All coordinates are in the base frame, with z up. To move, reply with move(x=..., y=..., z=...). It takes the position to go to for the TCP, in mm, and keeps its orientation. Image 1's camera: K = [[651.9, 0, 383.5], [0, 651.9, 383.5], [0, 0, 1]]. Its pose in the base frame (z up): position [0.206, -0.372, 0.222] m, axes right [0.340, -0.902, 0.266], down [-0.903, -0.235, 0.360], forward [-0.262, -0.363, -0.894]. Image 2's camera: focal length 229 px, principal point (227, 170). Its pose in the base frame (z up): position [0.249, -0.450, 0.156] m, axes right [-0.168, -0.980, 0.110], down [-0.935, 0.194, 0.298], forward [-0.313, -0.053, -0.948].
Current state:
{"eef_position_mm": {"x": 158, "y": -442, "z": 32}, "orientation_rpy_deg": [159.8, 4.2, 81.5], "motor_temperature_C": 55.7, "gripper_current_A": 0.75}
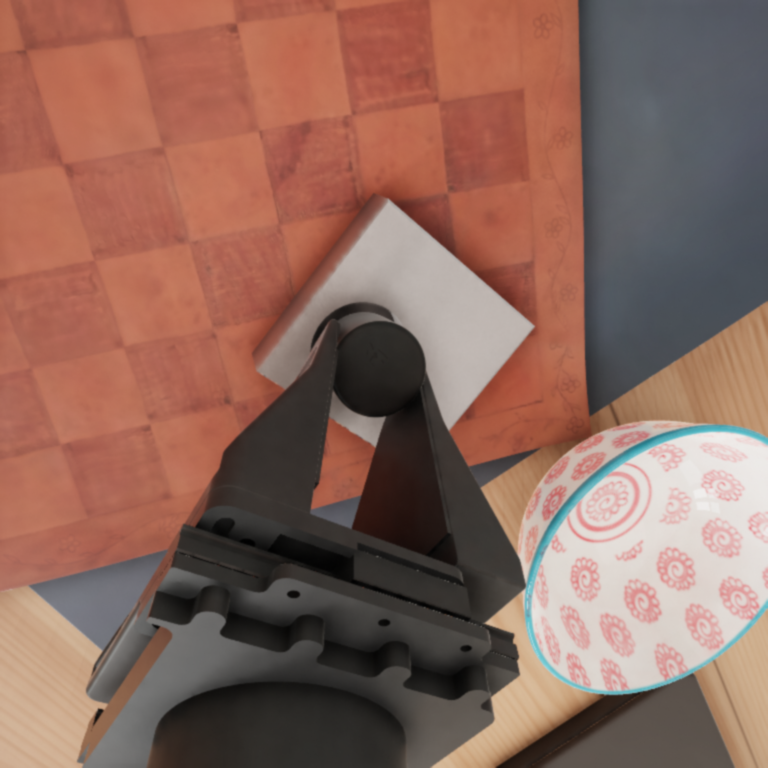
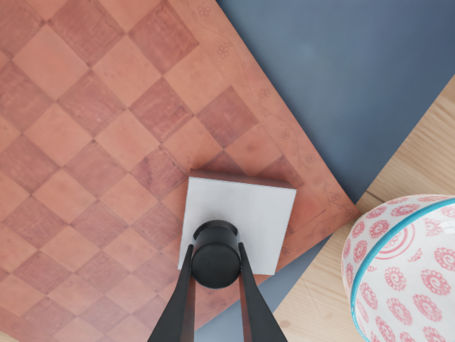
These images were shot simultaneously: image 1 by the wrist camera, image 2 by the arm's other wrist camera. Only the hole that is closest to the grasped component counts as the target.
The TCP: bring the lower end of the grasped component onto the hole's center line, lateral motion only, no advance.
move(x=158, y=-442, z=32)
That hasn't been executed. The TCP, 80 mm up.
move(x=158, y=-442, z=112)
